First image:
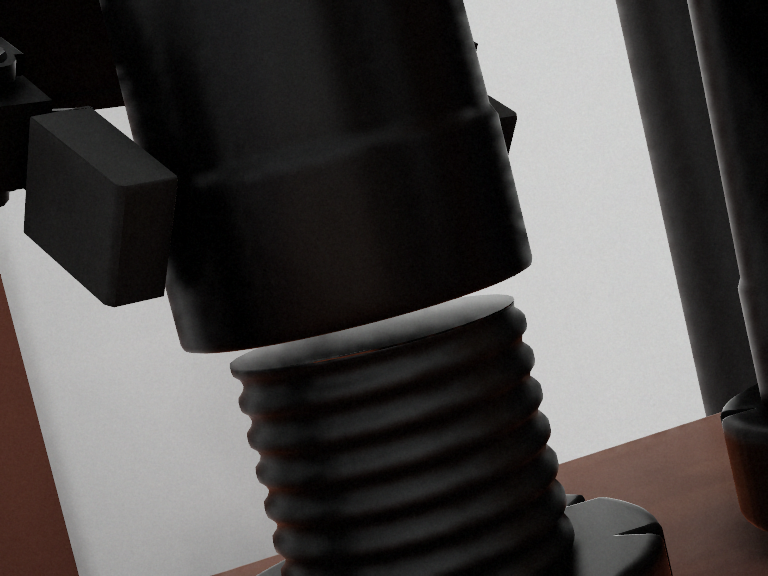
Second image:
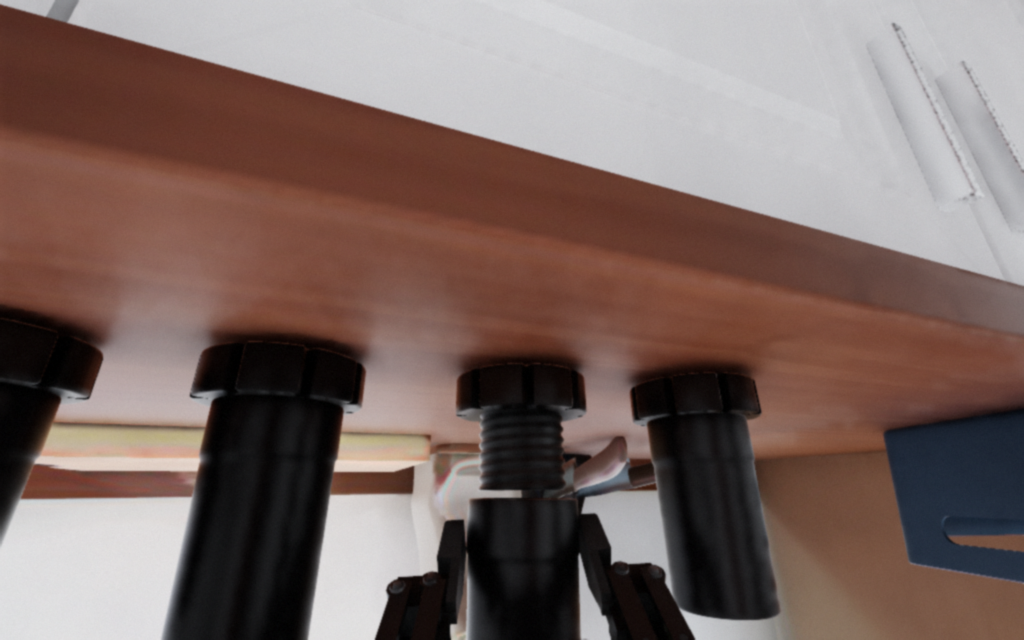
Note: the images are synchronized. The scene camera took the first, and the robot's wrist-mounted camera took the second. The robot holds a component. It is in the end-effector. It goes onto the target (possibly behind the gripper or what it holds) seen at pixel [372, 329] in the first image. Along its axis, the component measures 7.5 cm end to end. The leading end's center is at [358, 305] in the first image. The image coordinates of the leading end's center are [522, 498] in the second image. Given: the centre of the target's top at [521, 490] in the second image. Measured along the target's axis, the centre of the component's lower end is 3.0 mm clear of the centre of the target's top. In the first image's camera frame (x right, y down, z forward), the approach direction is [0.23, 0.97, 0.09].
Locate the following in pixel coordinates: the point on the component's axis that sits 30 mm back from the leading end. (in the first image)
[296, 60]
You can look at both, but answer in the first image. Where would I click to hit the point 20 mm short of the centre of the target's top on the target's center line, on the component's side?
[333, 165]
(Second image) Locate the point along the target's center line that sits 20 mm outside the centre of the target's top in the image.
[522, 545]
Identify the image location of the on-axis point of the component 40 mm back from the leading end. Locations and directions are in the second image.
[523, 617]
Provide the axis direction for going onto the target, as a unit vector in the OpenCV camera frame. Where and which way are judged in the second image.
[-0.01, -0.93, 0.37]
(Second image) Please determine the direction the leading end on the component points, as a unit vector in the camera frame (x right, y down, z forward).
[0.00, -0.93, 0.37]
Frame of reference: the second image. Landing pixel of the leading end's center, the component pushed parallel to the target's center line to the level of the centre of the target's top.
[522, 490]
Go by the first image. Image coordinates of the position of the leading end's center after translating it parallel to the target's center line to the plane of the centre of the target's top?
[363, 329]
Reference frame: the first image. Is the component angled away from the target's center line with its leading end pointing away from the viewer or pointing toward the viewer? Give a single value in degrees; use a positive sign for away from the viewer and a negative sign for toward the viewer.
0
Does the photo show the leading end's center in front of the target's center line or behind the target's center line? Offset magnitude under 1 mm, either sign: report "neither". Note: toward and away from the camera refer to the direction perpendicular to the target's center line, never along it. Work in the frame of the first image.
behind
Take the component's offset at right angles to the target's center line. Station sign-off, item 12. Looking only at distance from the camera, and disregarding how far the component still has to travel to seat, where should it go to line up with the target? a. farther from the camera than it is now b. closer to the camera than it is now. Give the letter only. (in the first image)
b
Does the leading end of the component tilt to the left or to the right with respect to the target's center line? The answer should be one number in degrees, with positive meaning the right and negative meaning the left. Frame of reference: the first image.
1
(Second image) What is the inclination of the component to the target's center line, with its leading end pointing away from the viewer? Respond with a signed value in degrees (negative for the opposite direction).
0
